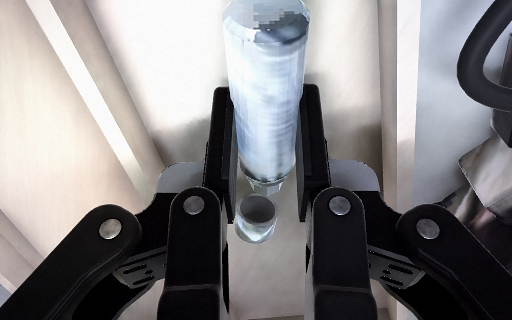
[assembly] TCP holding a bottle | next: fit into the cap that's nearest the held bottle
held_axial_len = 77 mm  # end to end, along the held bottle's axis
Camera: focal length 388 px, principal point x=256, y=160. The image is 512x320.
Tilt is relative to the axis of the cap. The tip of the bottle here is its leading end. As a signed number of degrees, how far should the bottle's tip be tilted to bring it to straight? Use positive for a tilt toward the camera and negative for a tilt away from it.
+13°
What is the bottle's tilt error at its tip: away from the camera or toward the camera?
The tip is off by 13° away from the camera.
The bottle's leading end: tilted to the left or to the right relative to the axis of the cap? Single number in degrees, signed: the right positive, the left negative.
7
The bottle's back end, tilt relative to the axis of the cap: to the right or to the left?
left
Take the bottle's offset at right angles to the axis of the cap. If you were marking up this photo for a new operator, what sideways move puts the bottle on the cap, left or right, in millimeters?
Left, 1 mm
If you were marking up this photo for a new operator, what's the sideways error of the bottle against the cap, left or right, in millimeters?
Right, 1 mm
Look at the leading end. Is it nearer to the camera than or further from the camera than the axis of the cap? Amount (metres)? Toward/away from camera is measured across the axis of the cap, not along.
0.004 m further
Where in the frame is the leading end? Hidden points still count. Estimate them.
x=266, y=181
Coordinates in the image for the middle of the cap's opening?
x=257, y=209
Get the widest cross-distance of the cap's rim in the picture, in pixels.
36
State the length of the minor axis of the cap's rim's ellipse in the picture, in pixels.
27
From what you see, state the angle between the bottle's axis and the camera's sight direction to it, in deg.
33
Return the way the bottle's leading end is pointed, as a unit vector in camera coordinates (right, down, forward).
[0.02, 0.59, 0.81]
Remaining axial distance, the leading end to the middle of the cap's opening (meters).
0.013 m
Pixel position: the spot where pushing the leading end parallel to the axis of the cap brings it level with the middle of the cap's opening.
x=261, y=203
